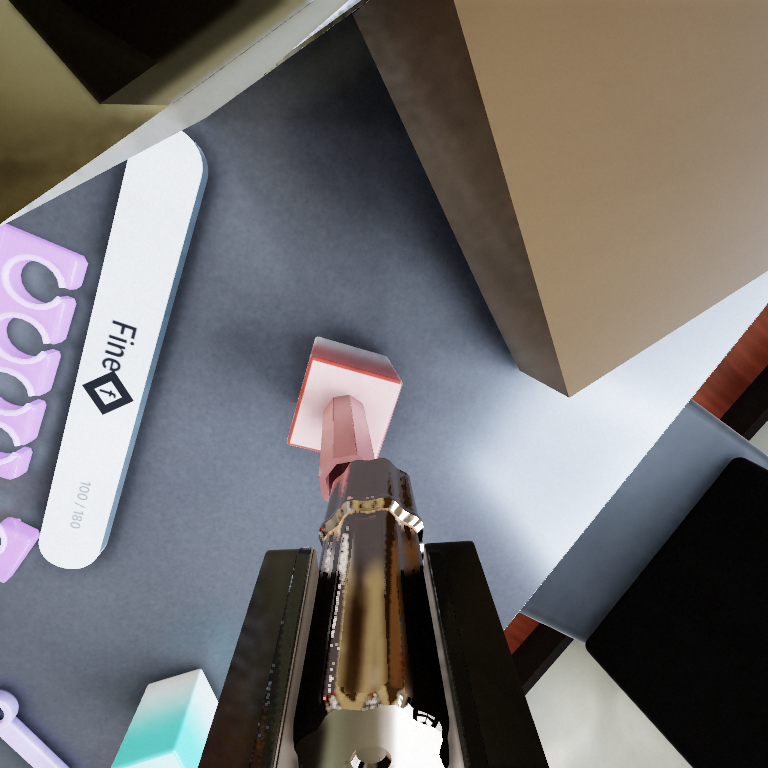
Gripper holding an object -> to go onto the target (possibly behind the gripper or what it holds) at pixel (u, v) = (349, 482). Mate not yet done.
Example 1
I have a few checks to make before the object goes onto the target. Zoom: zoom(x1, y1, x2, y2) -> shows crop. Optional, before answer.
zoom(160, 380, 540, 760)
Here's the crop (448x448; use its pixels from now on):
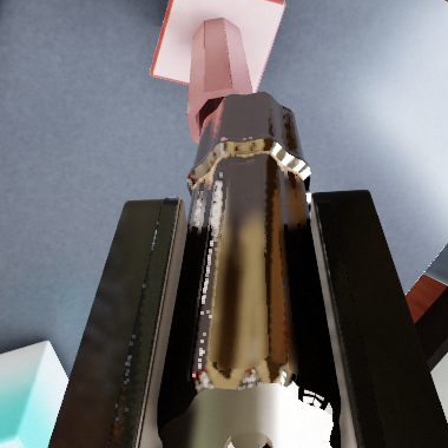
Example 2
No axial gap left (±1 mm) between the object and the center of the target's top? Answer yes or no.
No
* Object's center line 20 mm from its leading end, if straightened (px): (263, 209)
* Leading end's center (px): (250, 133)
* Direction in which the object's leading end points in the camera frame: [-0.02, -0.29, 0.96]
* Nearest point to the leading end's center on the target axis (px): (224, 133)
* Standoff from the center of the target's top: 4.5 mm
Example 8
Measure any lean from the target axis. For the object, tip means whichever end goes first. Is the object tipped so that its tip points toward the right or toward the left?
Its tip points toward the right.
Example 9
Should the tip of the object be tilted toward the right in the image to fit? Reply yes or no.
no
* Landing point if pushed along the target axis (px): (248, 121)
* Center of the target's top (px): (223, 121)
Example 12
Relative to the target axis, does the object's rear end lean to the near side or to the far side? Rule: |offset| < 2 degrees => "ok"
ok
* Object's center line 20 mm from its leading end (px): (250, 213)
